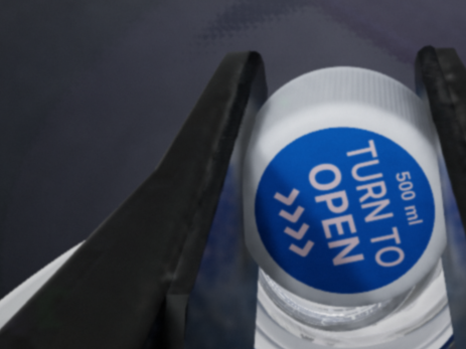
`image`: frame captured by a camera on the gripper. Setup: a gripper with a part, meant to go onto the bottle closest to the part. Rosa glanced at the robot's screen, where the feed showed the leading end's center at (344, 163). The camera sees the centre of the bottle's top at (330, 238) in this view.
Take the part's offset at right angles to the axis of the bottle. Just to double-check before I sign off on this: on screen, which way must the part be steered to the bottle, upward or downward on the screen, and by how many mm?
Downward, 11.3 mm
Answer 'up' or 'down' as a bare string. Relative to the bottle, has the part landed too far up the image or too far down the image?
up
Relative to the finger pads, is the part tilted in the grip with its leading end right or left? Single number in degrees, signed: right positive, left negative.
0
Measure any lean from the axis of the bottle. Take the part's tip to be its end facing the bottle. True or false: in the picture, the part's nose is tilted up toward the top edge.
True
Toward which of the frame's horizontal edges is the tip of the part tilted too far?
Toward the top edge
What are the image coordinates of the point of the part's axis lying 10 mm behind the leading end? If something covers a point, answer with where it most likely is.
(344, 191)
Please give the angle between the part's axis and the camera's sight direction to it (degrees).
23
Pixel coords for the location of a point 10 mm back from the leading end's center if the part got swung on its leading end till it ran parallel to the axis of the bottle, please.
(341, 158)
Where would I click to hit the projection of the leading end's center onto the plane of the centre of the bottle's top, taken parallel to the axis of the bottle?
(347, 167)
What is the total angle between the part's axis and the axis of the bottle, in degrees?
27
